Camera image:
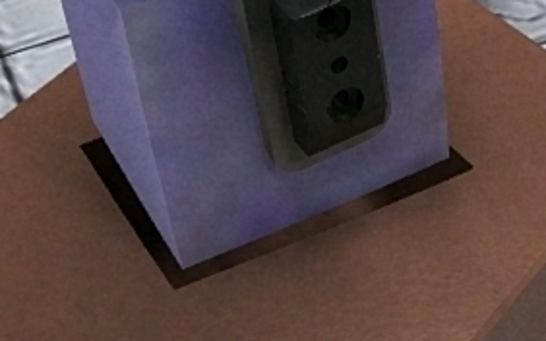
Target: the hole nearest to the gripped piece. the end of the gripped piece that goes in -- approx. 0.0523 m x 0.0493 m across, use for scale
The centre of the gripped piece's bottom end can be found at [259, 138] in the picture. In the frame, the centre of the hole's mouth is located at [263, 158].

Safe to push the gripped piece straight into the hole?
Not yet. Tilt the gripped piece's rear end 7° away from the viewer, pivoting on its bottom. Then slide it straight in.
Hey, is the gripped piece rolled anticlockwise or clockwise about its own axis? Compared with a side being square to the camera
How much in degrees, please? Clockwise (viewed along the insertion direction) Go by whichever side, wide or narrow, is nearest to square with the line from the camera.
Anticlockwise, 19°
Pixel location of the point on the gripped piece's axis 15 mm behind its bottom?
[247, 73]
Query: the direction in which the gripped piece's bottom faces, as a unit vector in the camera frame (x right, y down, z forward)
[0.17, 0.79, 0.58]
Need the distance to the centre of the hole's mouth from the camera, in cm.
31.2 cm
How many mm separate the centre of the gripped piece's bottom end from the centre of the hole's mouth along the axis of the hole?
4.2 mm
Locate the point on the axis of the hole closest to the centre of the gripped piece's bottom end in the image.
[259, 139]
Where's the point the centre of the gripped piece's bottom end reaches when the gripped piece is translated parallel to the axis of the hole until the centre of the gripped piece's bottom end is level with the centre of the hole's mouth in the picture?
[263, 157]
